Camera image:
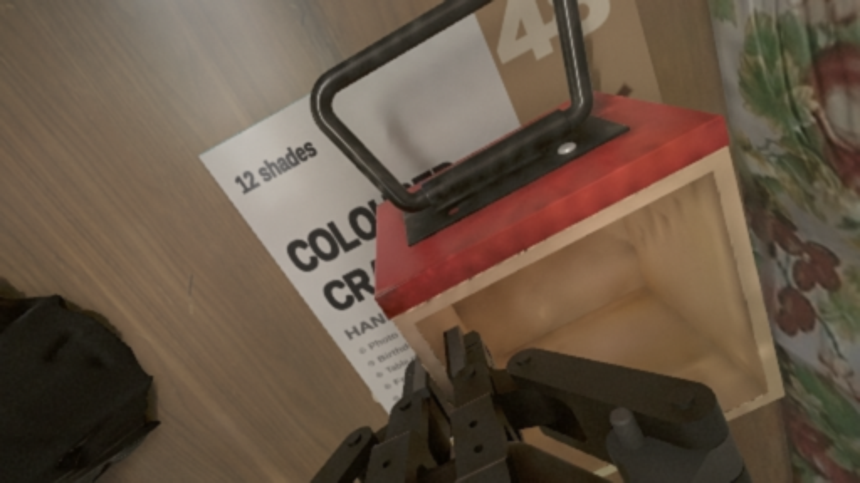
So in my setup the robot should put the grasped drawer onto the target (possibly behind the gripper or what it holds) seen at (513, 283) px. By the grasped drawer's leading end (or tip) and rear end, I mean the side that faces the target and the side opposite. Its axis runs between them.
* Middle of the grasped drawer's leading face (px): (527, 247)
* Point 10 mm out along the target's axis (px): (518, 291)
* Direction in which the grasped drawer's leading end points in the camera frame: [-0.10, -0.40, 0.91]
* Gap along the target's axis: 7.4 mm
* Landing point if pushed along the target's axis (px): (523, 242)

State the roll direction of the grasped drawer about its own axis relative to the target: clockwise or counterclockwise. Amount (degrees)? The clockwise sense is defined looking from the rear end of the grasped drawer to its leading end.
Counterclockwise, 1.2°

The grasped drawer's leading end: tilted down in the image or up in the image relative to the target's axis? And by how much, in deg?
Up, 1.4°

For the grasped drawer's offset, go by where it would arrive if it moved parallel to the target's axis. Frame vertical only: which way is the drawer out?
Toward the top

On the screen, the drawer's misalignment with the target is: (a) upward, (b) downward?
(a) upward
